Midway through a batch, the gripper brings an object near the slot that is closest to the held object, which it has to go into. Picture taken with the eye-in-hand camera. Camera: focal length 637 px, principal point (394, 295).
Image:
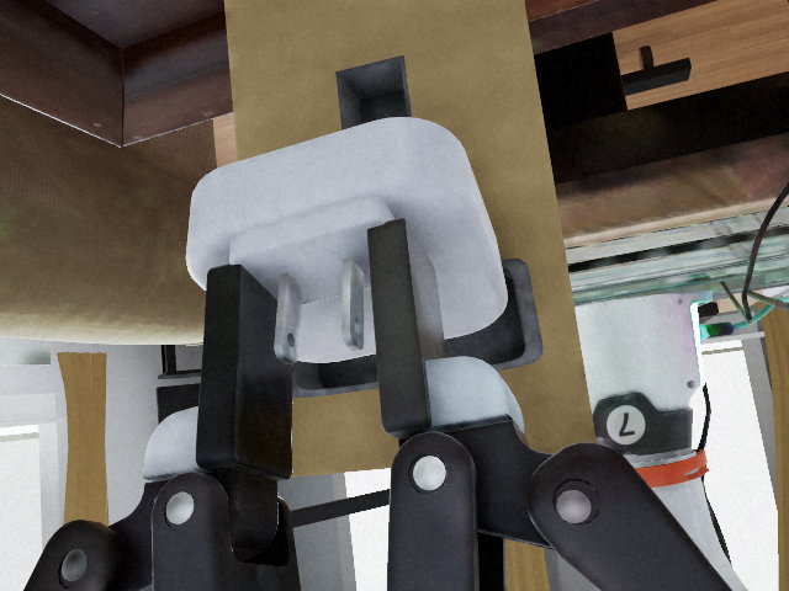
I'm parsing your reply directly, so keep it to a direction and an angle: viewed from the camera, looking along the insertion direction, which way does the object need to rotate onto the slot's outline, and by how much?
clockwise 2°
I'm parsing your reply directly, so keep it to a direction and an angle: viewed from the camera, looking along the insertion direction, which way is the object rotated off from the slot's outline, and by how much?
counterclockwise 2°
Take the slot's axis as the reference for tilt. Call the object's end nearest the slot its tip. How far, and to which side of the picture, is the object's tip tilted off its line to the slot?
5° to the right
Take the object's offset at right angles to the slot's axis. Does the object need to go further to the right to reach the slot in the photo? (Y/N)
N
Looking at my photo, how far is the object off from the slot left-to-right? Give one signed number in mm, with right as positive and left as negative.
+1.5 mm
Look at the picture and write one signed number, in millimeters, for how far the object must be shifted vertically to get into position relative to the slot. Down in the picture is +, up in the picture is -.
+3.5 mm
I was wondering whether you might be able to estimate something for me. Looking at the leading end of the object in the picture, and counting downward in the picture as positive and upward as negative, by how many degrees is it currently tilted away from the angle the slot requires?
+19°
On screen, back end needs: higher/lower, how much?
Lower, 19°
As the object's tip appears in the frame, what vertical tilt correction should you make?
Tip tilted up
